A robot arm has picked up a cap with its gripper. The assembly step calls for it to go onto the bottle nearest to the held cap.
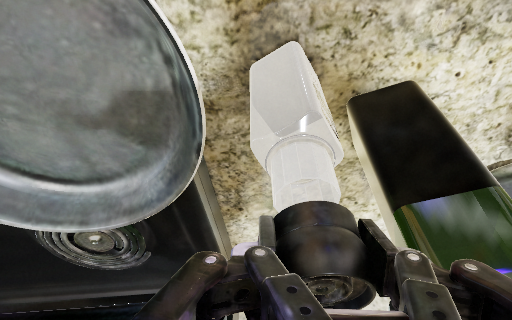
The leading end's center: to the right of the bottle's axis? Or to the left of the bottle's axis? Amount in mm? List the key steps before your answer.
Leading end at (312, 227), bottle at (306, 200)
Gap along the axis ≈ 21.5 mm
Pushed straight on, it lands at (306, 197)
Its miss has a component of 0.5 px right
Scale that way ≈ 1.67 px/mm
Offset = 0.5 / 1.67 = 0.3 mm
=> right, 0.3 mm
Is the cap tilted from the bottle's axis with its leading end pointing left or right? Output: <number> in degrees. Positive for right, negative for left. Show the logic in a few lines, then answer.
Leading end at (312, 227)
30 mm back along its center line: (320, 279)
If it were straight, that would be at (321, 279)
The difference has a component of 0.9 px left
At about 2.1 px/mm, that's 0.9 / 2.1 = 0.4 mm
Its back end leans asin(0.4 / 30) = 1° that way, so its leading end points right
=> 1
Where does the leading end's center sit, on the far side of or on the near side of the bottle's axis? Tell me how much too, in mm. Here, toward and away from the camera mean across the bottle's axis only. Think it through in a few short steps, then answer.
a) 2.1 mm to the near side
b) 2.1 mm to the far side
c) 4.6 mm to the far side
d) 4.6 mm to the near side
Leading end at (312, 227), bottle at (306, 200)
Gap along the axis ≈ 21.5 mm
Pushed straight on, it lands at (306, 197)
Its miss has a component of 2.3 px to the near side
Scale that way ≈ 1.07 px/mm
Offset = 2.3 / 1.07 = 2.1 mm
=> a
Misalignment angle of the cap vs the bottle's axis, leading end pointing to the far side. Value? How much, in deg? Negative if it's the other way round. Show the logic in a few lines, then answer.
Leading end at (312, 227)
30 mm back along its center line: (320, 279)
If it were straight, that would be at (321, 279)
The difference has a component of 0.1 px to the far side
At about 0.98 px/mm, that's 0.1 / 0.98 = 0.1 mm
Its back end leans asin(0.1 / 30) = 0° that way
=> 0
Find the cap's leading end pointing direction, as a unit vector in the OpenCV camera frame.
[0.00, -0.68, 0.74]
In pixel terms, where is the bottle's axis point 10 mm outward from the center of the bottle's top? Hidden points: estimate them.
(308, 213)
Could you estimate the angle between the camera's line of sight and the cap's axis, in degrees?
56°
